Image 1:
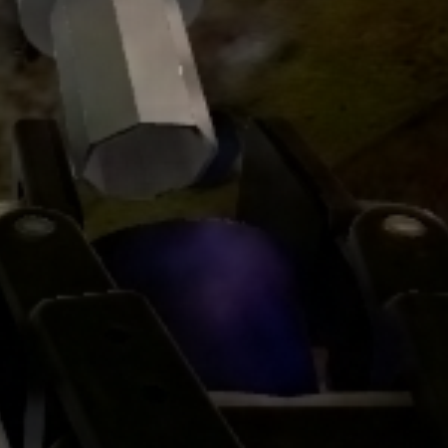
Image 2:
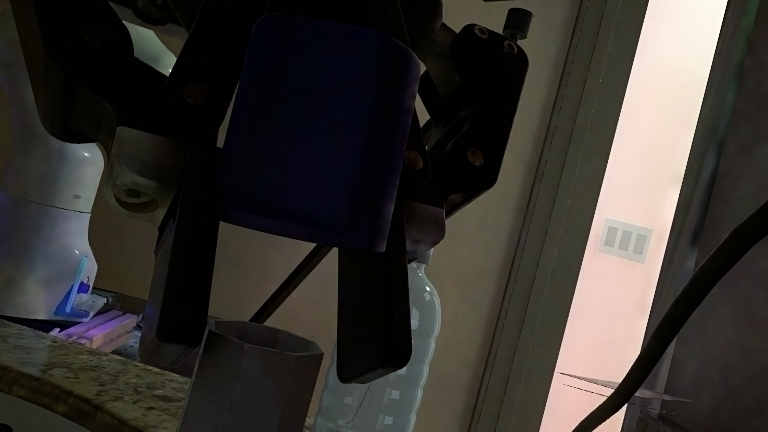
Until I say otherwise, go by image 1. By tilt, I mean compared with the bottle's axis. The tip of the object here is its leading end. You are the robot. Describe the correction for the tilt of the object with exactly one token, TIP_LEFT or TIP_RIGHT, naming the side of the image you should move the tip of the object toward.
TIP_LEFT
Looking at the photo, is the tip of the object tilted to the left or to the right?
To the right.
